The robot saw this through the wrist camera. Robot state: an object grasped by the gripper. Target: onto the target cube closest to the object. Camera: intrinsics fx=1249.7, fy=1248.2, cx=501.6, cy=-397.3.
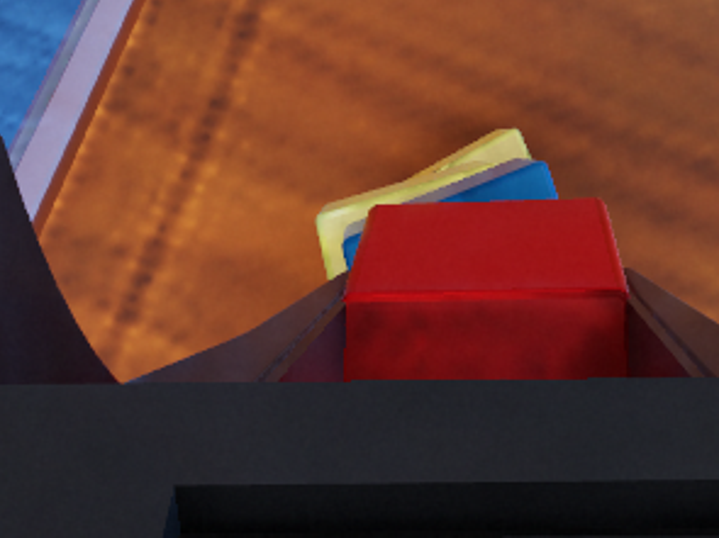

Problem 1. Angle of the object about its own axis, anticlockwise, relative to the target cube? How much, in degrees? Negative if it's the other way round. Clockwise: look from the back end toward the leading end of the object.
-18
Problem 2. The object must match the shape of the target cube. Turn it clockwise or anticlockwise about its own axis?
Anticlockwise
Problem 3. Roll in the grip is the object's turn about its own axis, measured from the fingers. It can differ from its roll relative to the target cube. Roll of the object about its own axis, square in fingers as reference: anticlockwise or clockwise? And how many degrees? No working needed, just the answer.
0°
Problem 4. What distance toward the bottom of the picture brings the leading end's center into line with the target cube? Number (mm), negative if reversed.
-0.1
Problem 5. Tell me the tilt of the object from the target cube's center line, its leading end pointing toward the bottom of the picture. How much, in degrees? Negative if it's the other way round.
-15
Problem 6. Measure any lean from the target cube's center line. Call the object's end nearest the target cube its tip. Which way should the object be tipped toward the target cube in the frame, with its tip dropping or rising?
dropping
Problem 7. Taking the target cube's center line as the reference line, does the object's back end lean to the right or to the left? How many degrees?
Left, 5°
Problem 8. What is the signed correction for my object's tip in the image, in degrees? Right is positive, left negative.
-5°
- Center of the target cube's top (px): (480, 316)
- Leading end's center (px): (488, 324)
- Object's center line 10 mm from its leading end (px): (488, 362)
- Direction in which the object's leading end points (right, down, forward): [-0.01, 0.14, 0.99]
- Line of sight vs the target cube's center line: 8°
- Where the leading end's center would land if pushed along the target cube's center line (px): (483, 317)
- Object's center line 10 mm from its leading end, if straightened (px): (496, 336)
